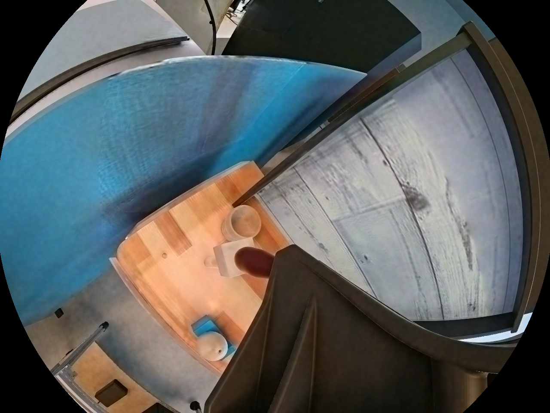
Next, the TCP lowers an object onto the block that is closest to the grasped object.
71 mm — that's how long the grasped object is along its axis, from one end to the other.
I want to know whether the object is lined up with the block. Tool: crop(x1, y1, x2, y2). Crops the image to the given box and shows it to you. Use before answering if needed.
crop(170, 210, 280, 320)
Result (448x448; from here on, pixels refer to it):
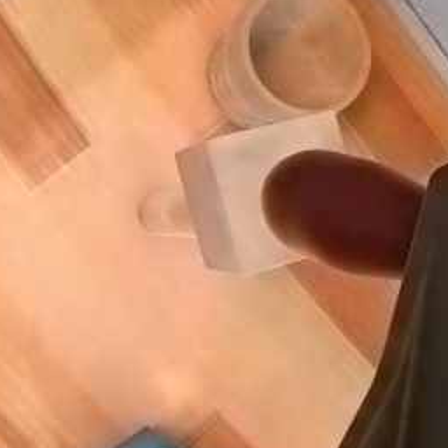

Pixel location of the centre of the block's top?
[290, 190]

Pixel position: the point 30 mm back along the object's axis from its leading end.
[390, 227]

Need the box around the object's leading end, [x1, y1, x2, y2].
[257, 151, 339, 241]

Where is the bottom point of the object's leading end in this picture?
[301, 241]

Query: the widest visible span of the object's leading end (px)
91 px

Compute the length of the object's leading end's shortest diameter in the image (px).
81 px

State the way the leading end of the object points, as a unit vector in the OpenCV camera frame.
[-0.58, 0.08, 0.81]

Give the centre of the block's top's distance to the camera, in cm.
15.7 cm

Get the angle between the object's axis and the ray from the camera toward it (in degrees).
28°

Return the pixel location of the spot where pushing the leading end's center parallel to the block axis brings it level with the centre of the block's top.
[271, 199]

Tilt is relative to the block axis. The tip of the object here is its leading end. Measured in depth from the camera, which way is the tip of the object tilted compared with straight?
Toward the camera

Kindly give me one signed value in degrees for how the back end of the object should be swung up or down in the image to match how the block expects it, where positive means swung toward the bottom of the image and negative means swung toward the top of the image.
-12°

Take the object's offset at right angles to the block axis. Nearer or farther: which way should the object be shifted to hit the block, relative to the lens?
Farther

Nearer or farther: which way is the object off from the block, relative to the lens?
Nearer
